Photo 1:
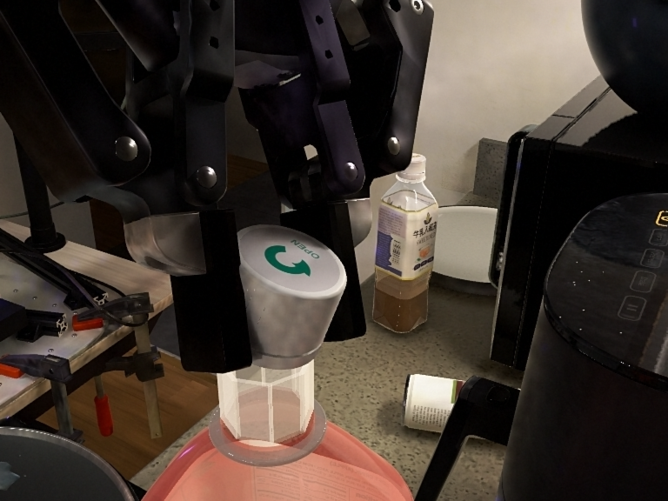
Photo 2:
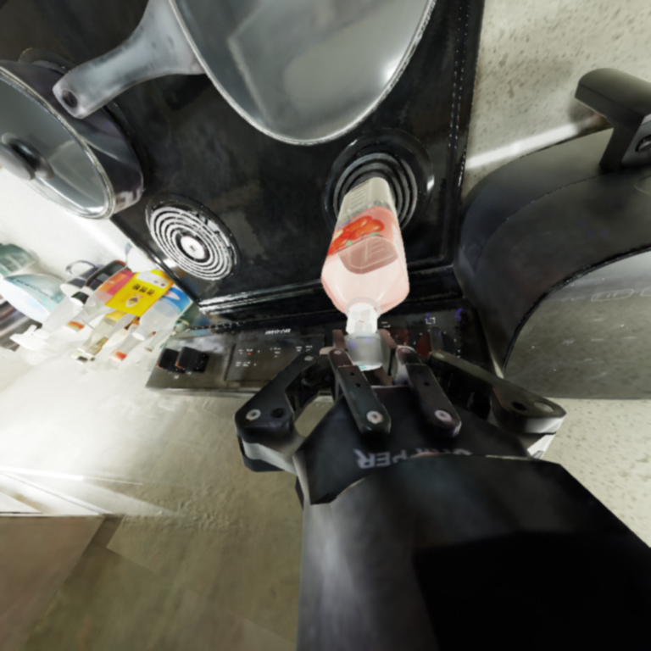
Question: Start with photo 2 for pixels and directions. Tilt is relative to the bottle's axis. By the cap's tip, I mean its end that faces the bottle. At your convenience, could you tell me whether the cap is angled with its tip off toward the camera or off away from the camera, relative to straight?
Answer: Toward

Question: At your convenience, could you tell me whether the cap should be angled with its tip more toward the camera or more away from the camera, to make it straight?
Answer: Away

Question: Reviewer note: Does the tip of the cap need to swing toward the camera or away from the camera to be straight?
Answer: The tip needs to swing 16° away from the camera.

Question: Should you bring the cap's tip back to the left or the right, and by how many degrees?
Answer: The right, 9°

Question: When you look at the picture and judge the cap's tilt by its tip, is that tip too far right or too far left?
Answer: The tip is too far left.
